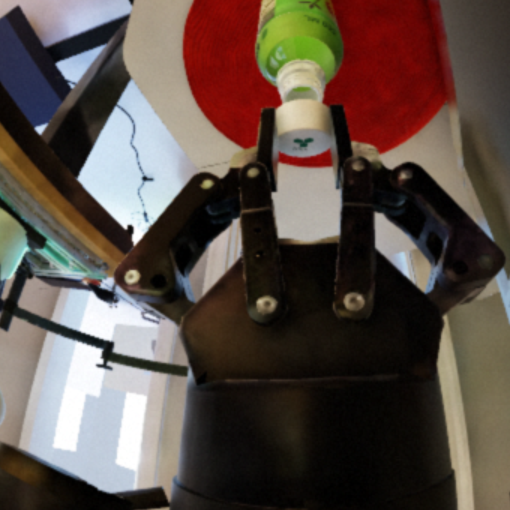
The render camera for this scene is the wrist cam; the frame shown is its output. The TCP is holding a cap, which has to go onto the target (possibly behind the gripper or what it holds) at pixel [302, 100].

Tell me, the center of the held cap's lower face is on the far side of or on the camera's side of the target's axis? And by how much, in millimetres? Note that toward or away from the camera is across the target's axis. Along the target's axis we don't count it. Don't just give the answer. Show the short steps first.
Leading end at [302, 115], target at [302, 100]
Gap along the axis ≈ 30.9 mm
Pushed straight on, it lands at [300, 80]
Its miss has a component of 19.6 px towards the camera
Scale that way ≈ 1.33 px/mm
Offset = 19.6 / 1.33 = 14.7 mm
Answer: Camera's side, 14.7 mm

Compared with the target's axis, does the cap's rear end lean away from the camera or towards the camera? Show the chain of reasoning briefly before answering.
Leading end at [302, 115]
10 mm back along its center line: [303, 131]
If it were straight, that would be at [303, 128]
The difference has a component of 3.9 px away from the camera
At about 1.45 px/mm, that's 3.9 / 1.45 = 2.7 mm
Its rear end leans asin(2.7 / 10) = 16° that way, so its leading end points towards the camera
Answer: Away
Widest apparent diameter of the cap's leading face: 58 px
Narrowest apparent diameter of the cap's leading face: 32 px
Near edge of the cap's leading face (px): [301, 97]
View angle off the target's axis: 38 deg
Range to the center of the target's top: 22.0 cm
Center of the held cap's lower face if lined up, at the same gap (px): [304, 135]
